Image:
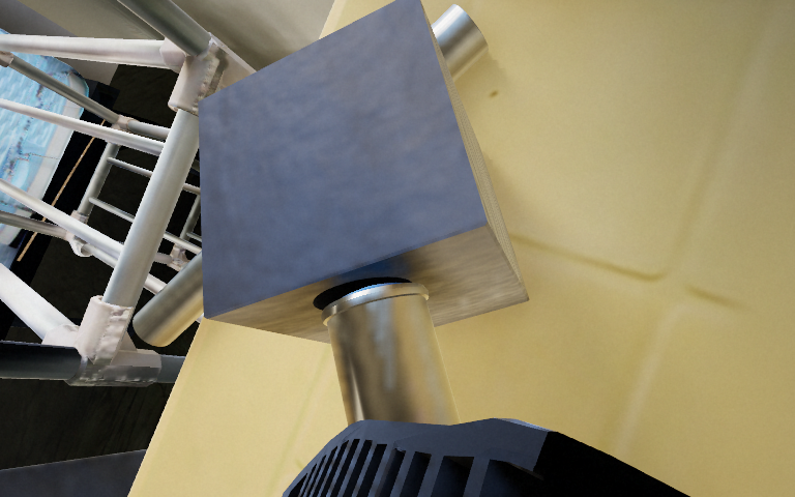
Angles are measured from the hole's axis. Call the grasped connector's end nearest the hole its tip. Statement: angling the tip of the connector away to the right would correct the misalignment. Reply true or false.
true
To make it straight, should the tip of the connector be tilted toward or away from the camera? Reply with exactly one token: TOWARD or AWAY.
AWAY
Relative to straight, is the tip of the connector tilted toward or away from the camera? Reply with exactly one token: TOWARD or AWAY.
TOWARD
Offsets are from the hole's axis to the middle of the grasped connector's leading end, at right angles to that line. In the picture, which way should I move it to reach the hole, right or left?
left
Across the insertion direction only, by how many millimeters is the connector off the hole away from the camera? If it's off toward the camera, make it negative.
-9 mm
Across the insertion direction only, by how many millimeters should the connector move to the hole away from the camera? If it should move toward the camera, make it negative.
+9 mm
